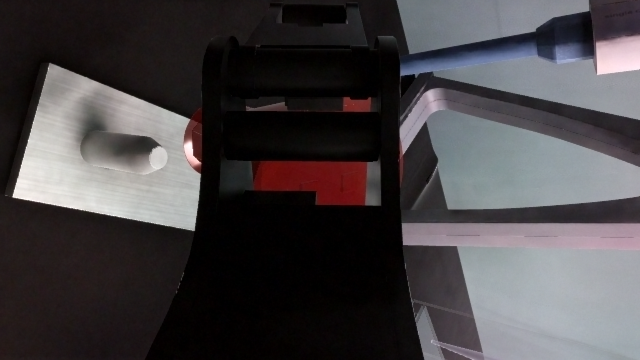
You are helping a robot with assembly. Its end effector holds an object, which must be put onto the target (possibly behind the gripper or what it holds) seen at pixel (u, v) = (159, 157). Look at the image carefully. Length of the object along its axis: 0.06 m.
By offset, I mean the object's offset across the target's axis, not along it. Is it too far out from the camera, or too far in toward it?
Too far out from the camera, 4 mm.
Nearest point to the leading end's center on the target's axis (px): [208, 165]
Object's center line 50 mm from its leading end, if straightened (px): [343, 153]

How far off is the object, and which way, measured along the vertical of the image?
9 mm toward the top
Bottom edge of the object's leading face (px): [211, 177]
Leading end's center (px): [219, 139]
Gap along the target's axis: 25 mm

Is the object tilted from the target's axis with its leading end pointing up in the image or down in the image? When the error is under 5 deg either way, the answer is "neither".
Up

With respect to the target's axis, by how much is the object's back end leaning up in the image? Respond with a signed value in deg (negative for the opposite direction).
-10
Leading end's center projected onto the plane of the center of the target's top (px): [170, 133]
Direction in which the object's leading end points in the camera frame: [-0.63, -0.27, 0.73]

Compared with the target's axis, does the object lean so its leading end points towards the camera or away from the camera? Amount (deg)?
Away, 13 deg

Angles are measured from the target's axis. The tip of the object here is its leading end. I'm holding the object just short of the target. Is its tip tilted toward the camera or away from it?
Away from the camera.
